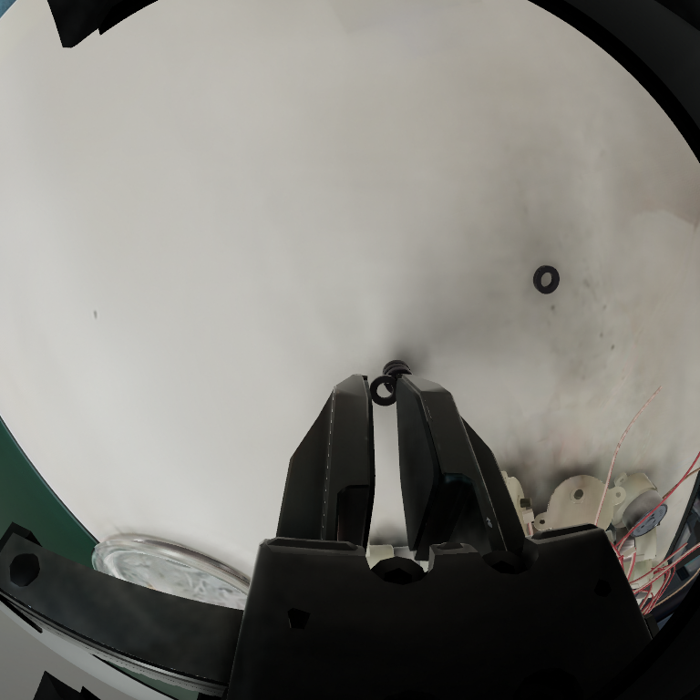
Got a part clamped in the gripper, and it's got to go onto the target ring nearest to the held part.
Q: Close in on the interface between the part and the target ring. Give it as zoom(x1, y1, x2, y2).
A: zoom(330, 350, 450, 470)
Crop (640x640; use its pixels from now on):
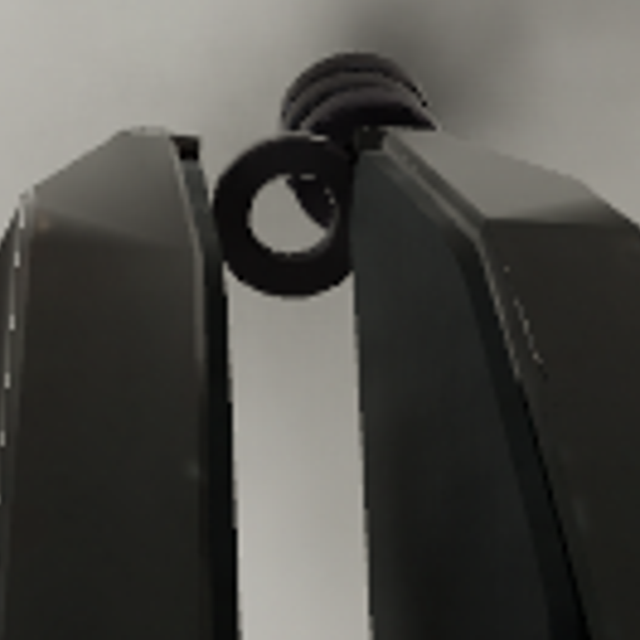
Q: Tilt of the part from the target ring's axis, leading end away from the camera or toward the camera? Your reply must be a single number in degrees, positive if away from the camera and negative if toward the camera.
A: 16
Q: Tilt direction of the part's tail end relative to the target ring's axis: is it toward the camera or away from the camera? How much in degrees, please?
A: 16 deg toward
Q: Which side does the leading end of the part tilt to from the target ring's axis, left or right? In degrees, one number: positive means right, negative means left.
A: -3
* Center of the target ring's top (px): (371, 174)
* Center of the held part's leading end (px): (290, 211)
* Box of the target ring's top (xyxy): [292, 102, 450, 243]
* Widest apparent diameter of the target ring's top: 160 px
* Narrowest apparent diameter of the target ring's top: 139 px
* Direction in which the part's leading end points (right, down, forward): [0.02, -0.12, 0.99]
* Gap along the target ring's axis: 3.2 mm
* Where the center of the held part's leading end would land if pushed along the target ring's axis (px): (287, 184)
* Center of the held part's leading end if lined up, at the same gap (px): (376, 200)
